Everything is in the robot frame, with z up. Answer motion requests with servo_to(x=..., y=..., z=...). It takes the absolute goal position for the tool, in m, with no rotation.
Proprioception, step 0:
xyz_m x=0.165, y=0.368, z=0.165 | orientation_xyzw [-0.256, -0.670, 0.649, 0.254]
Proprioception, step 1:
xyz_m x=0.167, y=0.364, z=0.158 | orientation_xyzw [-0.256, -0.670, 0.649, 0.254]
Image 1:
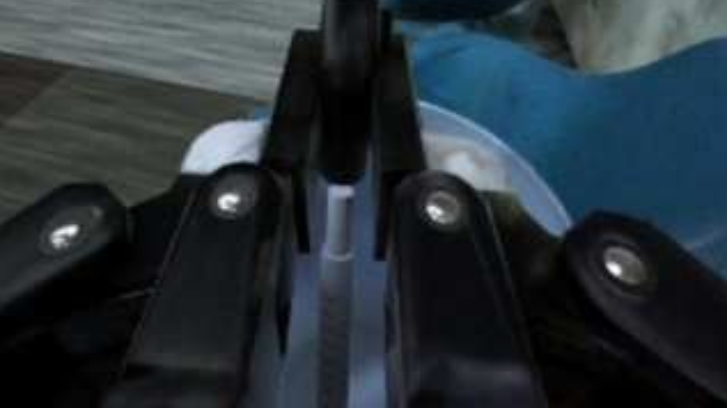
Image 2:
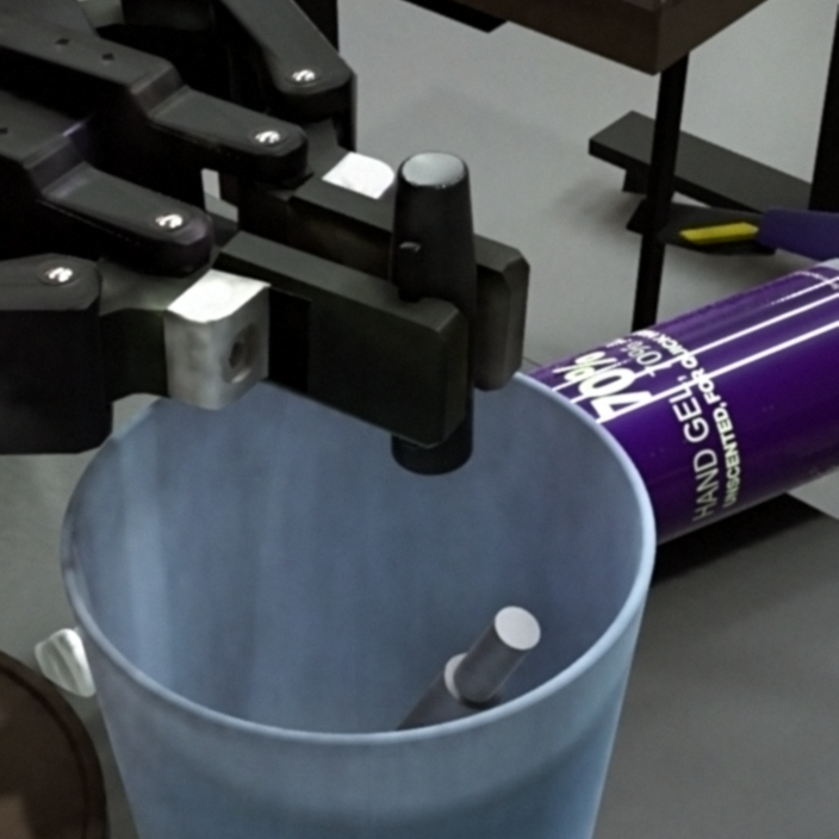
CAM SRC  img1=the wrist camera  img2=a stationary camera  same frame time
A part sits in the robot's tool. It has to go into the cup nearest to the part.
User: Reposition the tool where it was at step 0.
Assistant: servo_to(x=0.165, y=0.368, z=0.165)
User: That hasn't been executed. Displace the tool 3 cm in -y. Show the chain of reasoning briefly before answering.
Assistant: Now at x=0.167, y=0.364, z=0.158
Move by x=0.000, y=-0.030, z=0.000
x: 0.167 + 0.000 = 0.167
y: 0.364 - 0.030 = 0.334
z: 0.158 + 0.000 = 0.158
Answer: servo_to(x=0.167, y=0.334, z=0.158)
